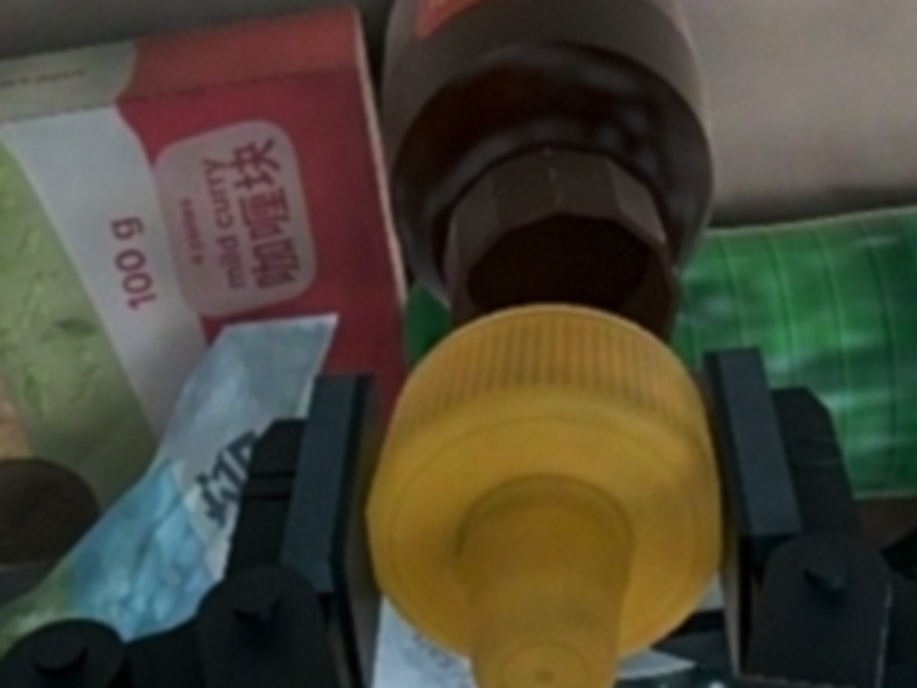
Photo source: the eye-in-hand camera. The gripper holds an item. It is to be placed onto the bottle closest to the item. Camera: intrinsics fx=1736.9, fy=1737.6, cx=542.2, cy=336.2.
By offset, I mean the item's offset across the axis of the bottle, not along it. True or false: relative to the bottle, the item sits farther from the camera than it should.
False
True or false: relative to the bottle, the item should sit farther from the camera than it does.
True
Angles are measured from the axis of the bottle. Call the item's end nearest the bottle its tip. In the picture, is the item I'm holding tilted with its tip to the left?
No
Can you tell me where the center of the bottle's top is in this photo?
[567, 307]
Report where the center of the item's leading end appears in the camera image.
[549, 434]
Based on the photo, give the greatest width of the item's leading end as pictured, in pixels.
312
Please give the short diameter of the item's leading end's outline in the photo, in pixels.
255
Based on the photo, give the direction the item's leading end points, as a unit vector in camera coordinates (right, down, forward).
[-0.02, -0.53, 0.85]
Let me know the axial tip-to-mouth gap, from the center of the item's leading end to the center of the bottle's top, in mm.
49.6
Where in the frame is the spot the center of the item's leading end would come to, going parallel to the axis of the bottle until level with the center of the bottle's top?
[516, 242]
